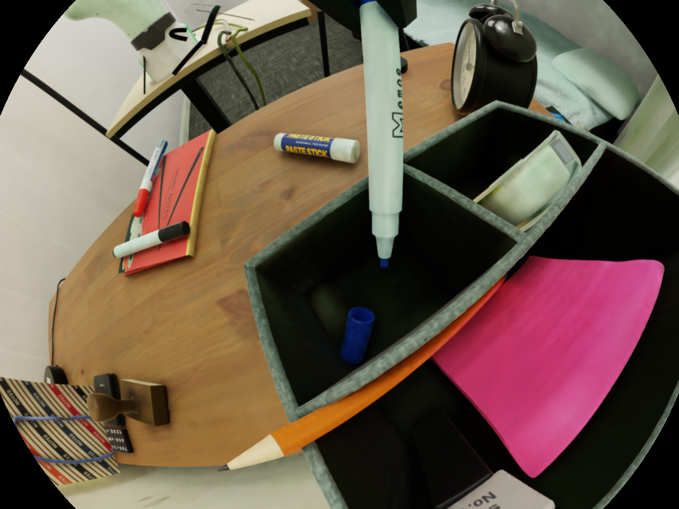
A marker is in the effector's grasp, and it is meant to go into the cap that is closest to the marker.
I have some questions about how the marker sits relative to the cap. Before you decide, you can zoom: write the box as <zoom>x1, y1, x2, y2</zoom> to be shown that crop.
<zoom>290, 220, 440, 370</zoom>
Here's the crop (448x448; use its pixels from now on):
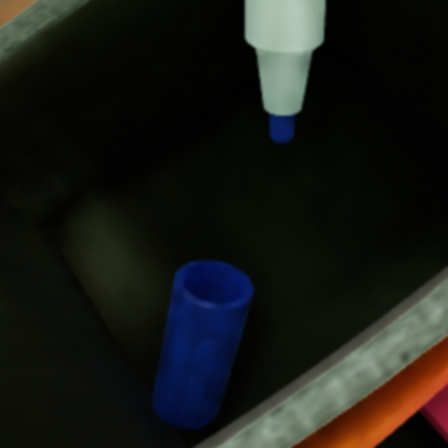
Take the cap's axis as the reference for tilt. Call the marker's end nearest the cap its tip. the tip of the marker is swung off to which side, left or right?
right
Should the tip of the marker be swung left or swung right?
It should be swung left.
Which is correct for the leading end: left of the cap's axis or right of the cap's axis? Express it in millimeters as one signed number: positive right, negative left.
6
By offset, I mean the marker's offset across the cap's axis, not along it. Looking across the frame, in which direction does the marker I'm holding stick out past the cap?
To the right.
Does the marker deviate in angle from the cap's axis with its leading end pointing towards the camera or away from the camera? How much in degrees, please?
away, 6°
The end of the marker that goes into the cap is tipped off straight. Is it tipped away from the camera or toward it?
away
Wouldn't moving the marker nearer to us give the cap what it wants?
No
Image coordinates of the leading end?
[281, 139]
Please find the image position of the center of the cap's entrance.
[214, 283]
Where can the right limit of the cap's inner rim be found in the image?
[246, 290]
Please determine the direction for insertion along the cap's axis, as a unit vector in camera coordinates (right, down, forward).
[-0.13, 0.91, 0.40]
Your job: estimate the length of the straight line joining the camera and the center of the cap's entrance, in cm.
14.3 cm
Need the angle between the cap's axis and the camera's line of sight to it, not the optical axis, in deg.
54°
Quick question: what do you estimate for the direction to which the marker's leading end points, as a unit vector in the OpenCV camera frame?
[0.05, 0.89, 0.46]
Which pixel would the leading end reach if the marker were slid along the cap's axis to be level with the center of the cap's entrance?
[242, 296]
